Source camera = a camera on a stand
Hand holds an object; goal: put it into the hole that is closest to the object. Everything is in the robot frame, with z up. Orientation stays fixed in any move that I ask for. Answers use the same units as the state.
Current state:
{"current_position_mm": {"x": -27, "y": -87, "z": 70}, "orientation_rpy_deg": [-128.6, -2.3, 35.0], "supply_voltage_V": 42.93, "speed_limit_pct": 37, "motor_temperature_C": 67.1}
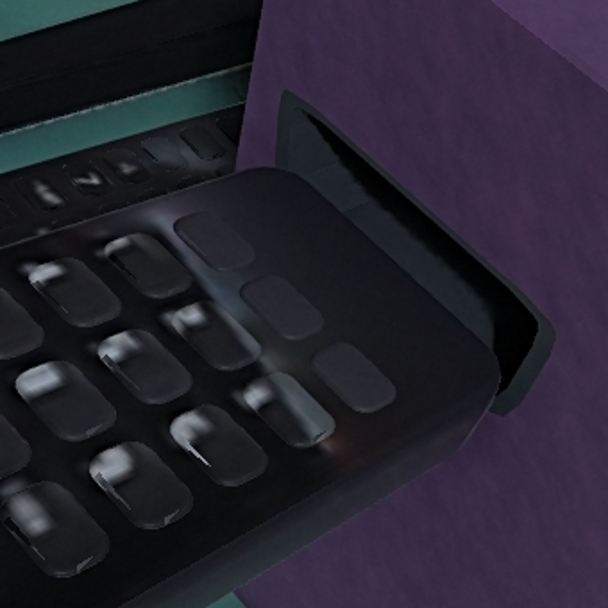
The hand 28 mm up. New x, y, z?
{"x": -27, "y": -87, "z": 98}
